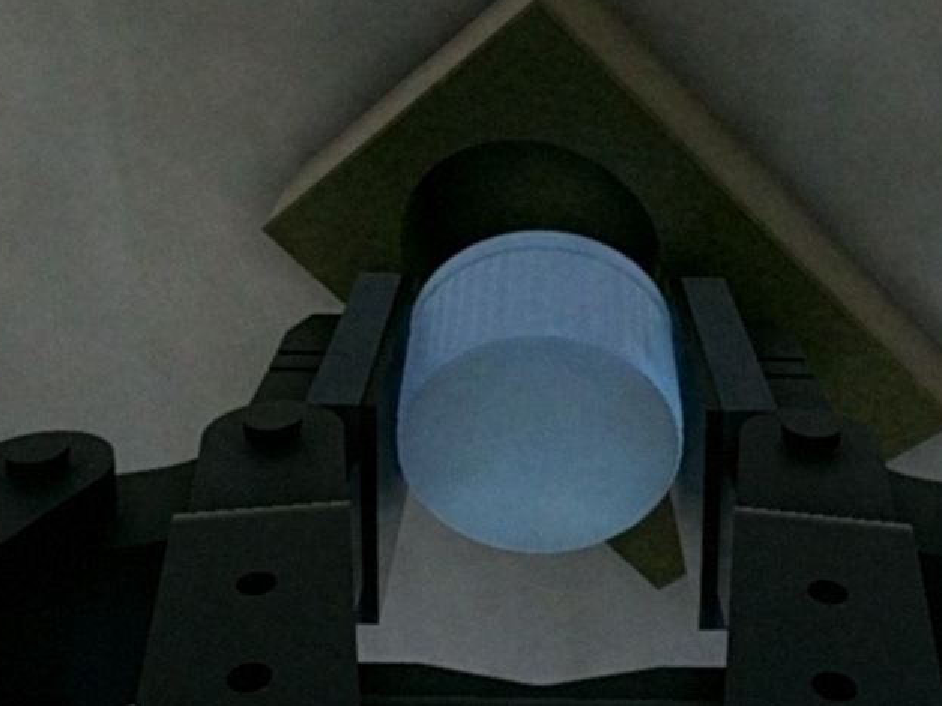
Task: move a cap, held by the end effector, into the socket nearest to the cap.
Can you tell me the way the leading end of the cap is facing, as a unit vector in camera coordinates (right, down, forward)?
[0.01, -0.41, 0.91]
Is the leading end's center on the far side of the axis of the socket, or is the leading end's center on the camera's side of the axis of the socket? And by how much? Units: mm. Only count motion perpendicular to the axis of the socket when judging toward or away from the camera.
Far side, 2.5 mm
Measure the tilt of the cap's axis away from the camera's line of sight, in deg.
38°
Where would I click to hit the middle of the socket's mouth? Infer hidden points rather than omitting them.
[527, 254]
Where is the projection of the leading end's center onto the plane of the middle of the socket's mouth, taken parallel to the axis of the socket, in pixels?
[555, 279]
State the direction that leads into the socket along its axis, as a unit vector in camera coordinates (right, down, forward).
[0.16, -0.41, 0.90]
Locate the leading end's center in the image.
[540, 340]
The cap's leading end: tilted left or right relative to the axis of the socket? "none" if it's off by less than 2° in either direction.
Left
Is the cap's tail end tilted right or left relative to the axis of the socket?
Right
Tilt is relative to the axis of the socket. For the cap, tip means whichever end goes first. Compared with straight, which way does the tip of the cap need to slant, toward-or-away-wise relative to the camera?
Toward the camera
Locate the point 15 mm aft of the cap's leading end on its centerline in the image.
[539, 431]
